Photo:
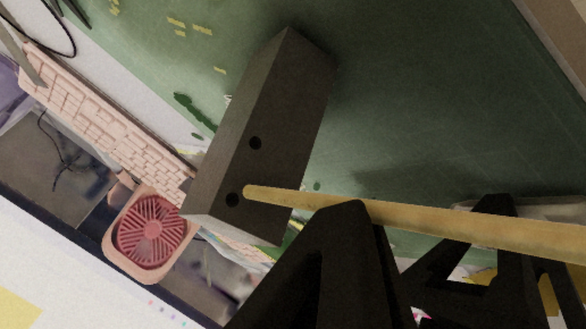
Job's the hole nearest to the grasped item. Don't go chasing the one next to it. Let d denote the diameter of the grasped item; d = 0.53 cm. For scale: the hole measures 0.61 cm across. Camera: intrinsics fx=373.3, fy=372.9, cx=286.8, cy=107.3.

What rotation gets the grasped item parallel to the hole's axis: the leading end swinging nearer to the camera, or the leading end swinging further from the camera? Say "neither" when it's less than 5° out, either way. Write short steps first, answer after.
If it were straight, the grasped item would be seen about 27° from end-on
It's seen about 26° from end-on
Its rear end leans 27 - 26 = 1° nearer to the camera, so its leading end points further from the camera
Answer: neither
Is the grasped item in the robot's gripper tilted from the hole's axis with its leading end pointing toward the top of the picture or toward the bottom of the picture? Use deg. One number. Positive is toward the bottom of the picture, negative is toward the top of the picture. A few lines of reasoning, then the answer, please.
Leading end at (248,191)
50 mm back along its center line: (328,204)
If it were straight, that would be at (330,181)
The difference has a component of 22.5 px toward the bottom of the picture
At about 3.76 px/mm, that's 22.5 / 3.76 = 6.0 mm
Its rear end leans asin(6.0 / 50) = 7° that way, so its leading end points toward the top of the picture
Answer: -7
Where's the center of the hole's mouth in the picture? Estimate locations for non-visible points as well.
(232,199)
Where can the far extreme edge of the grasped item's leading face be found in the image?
(254,190)
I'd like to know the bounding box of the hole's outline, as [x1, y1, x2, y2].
[225, 192, 239, 207]
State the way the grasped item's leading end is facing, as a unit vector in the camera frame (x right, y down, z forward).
[-0.52, 0.12, 0.84]
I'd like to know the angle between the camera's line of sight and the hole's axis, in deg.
25°
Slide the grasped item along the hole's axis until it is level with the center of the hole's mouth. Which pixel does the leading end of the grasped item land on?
(233,193)
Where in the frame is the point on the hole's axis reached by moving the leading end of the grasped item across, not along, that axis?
(247,198)
